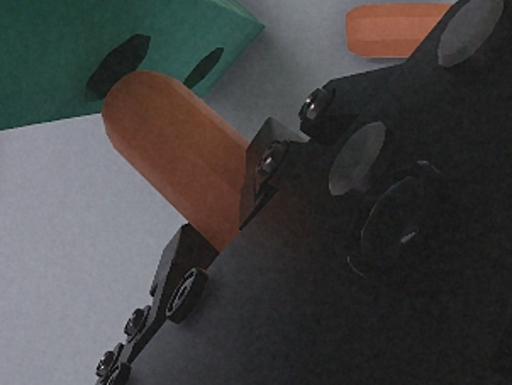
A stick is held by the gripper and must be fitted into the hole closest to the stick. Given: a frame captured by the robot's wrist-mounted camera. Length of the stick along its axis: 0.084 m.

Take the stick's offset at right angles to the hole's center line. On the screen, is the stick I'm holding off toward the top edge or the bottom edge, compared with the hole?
bottom

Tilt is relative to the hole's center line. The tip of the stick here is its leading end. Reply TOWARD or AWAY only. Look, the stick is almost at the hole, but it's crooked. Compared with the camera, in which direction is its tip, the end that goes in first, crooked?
AWAY

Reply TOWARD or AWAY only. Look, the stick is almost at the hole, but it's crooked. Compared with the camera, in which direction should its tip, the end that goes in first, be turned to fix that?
TOWARD

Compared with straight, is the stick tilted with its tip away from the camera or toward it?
It's tilted with its tip away from the camera.

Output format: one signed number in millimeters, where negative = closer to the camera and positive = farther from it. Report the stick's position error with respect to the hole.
-3.8

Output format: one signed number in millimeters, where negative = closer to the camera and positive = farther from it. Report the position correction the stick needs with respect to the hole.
3.8

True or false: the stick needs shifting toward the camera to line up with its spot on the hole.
False
